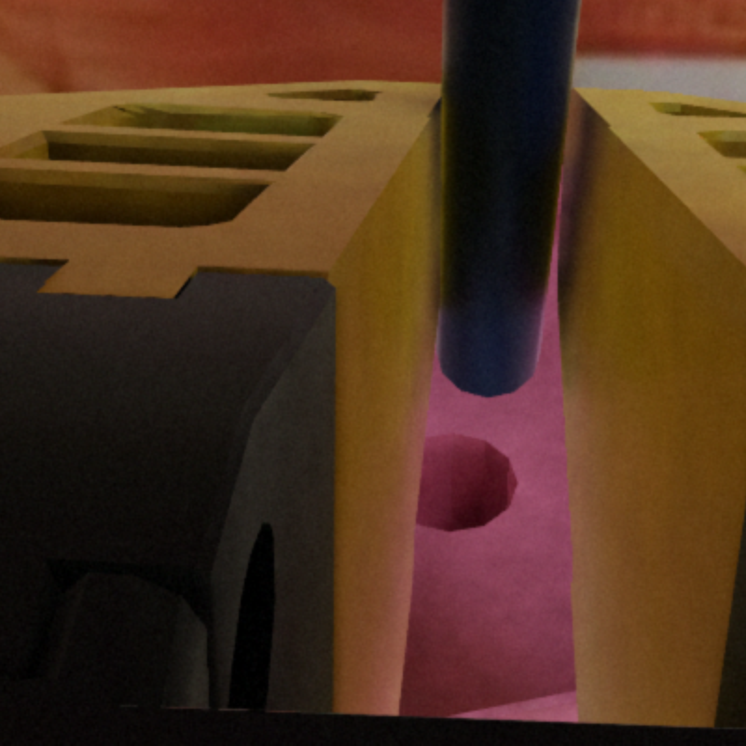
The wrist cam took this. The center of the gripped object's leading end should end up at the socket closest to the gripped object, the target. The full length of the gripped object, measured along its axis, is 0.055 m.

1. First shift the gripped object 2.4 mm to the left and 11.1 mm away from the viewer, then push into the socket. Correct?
Not yet. Tilt the gripped object's rear end 18° away from the viewer, pivoting on its leading end. Then make that move, and guide it straight in.
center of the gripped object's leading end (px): [488, 354]
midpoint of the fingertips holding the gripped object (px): [498, 173]
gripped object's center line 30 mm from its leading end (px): [506, 83]
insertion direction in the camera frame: [-0.03, 0.78, 0.63]
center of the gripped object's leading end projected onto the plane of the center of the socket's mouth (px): [478, 591]
